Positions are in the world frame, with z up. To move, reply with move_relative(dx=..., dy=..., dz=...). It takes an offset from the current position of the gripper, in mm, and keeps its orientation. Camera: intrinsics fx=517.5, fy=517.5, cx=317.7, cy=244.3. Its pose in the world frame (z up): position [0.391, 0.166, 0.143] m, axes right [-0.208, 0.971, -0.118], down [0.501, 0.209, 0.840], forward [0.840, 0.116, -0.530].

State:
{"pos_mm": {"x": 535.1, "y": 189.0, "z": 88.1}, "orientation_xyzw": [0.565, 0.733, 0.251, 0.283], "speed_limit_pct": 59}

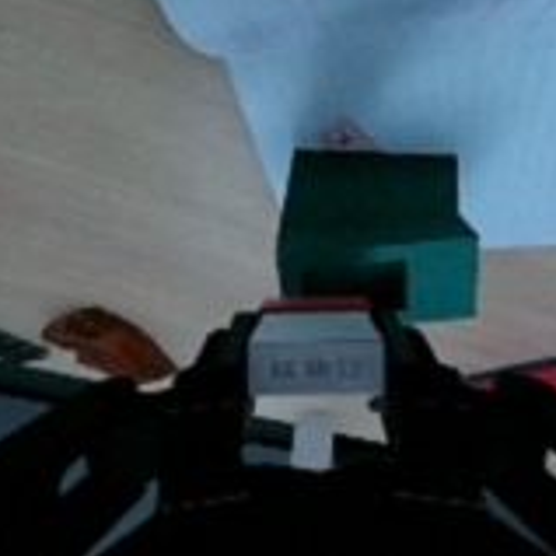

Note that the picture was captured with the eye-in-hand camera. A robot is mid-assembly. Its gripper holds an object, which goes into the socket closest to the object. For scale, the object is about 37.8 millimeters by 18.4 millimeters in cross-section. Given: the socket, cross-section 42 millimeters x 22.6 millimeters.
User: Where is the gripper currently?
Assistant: {"x": 535.1, "y": 189.0, "z": 88.1}
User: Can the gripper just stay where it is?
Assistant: move_relative(dx=0.0, dy=0.0, dz=0.0)
